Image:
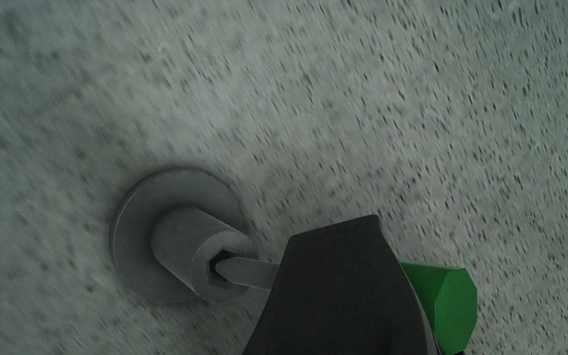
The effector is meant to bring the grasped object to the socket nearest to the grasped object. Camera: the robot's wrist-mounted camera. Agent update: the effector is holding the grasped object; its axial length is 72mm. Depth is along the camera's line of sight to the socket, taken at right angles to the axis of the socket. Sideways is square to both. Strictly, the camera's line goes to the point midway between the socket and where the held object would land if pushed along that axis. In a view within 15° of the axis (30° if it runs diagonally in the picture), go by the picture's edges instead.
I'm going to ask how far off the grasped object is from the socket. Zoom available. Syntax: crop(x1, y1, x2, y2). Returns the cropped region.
crop(150, 200, 290, 340)
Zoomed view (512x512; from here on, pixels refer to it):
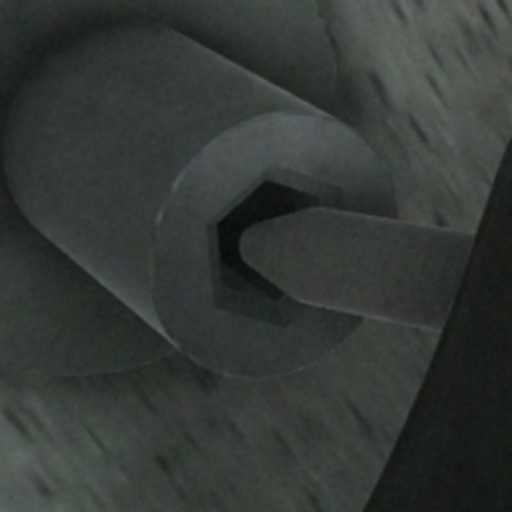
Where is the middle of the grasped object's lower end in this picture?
x=253, y=243
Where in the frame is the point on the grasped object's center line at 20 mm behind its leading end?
x=436, y=278
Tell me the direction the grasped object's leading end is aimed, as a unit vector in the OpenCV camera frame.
[-0.71, -0.01, 0.71]
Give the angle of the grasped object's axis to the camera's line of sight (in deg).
39.9°
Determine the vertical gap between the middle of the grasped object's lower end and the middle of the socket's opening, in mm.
6.1 mm
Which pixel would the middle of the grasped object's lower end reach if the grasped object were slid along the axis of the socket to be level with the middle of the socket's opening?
x=219, y=220
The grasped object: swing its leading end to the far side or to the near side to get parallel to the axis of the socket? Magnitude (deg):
far side, 6.0°
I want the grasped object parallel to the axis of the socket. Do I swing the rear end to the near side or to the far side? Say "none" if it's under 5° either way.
near side
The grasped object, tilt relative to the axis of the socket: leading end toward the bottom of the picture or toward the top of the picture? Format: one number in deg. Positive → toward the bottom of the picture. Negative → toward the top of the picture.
14.9
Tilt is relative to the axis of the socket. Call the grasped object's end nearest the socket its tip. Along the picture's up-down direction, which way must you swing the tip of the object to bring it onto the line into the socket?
Upward
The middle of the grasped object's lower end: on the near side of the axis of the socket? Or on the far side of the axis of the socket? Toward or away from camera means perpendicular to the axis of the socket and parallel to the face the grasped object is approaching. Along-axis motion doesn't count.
near side
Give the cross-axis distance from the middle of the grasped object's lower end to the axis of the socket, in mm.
6.0 mm
